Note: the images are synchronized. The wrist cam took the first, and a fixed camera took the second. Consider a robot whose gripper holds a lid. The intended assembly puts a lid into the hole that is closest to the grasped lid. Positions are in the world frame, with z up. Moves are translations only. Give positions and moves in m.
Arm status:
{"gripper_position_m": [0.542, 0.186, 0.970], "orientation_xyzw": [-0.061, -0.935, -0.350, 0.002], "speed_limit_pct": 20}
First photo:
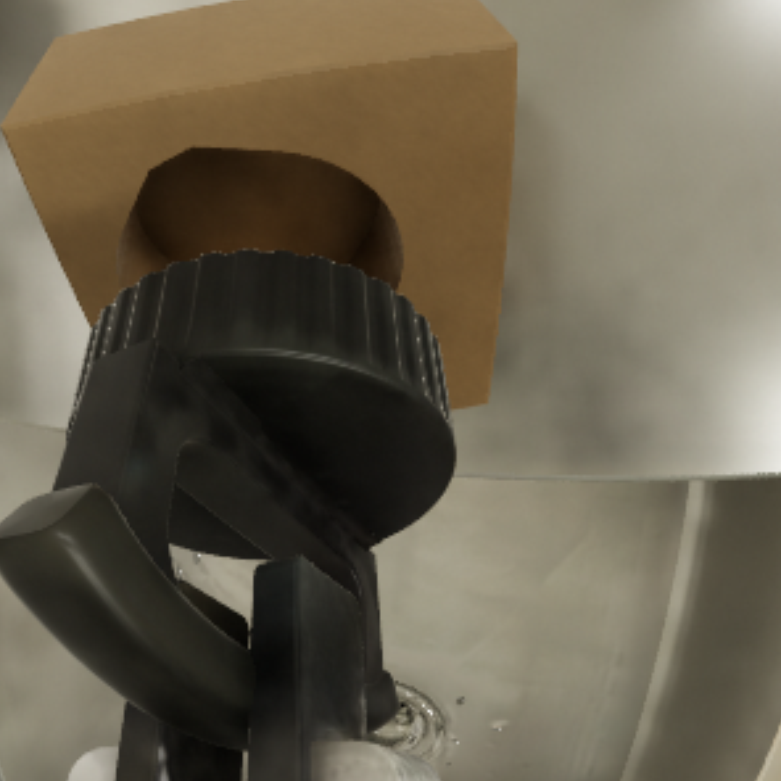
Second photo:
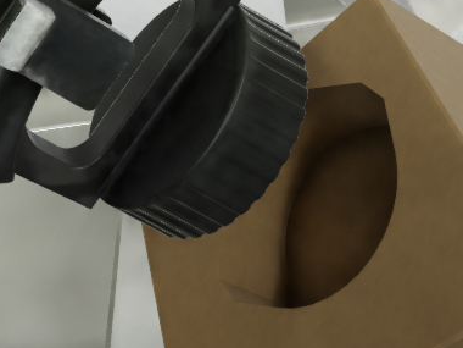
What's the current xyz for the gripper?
[0.542, 0.186, 0.970]
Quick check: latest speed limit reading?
20%
